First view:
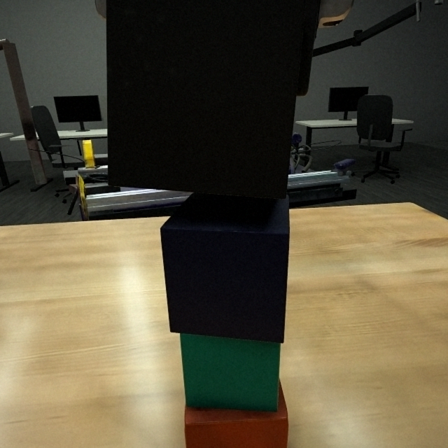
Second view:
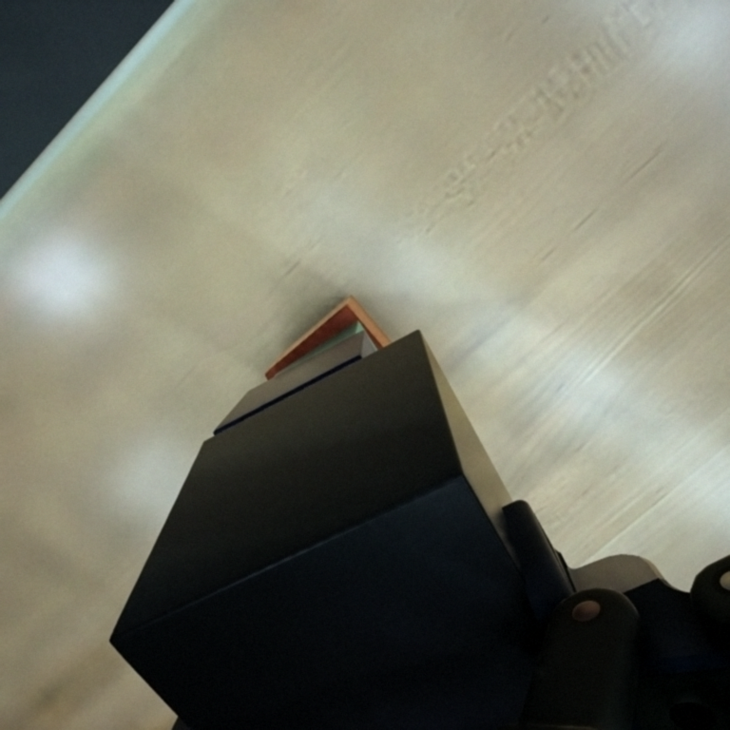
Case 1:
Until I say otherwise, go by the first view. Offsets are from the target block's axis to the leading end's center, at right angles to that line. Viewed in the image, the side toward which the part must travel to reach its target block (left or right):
Right

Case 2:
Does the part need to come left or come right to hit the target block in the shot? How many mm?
Right, 9 mm

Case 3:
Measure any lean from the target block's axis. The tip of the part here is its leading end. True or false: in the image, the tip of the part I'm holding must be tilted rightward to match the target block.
True

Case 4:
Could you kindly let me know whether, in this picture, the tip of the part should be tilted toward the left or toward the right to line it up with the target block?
The tip should be tilted toward the right.

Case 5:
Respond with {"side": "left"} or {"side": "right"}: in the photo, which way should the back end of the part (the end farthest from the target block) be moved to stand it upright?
{"side": "left"}

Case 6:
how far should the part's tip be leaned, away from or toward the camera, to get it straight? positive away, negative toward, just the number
+9°

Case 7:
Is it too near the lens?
No

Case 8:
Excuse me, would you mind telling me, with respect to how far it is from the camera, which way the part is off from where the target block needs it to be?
Too far from the camera

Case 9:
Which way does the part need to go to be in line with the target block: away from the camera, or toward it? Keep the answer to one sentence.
It needs to go toward the camera.
